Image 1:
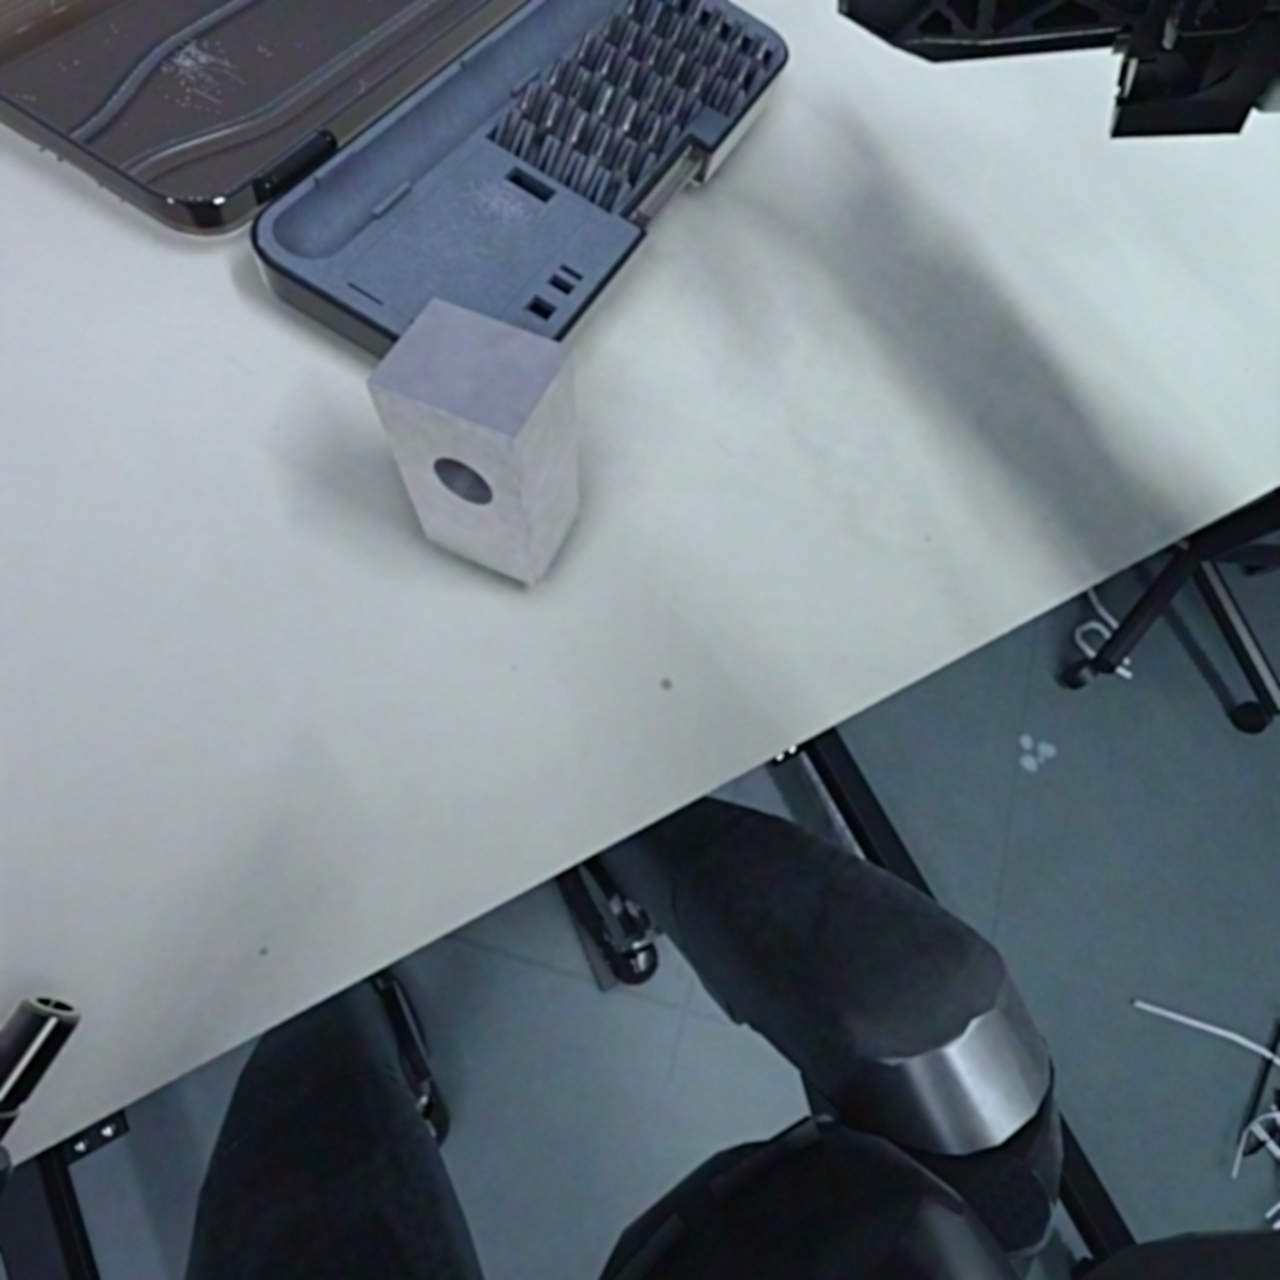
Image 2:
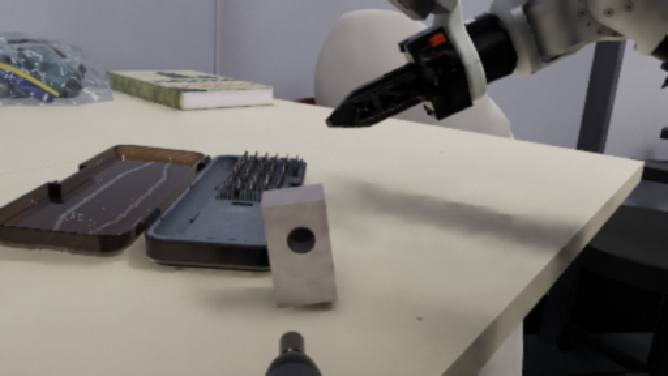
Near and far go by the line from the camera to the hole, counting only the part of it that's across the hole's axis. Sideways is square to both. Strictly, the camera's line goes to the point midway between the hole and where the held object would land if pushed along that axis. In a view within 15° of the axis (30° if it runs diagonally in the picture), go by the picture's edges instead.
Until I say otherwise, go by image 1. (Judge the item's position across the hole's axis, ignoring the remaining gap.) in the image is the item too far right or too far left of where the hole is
too far left
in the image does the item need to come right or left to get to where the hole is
right
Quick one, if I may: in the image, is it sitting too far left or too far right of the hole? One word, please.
left
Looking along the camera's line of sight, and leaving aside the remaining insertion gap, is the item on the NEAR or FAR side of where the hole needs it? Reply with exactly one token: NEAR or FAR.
NEAR
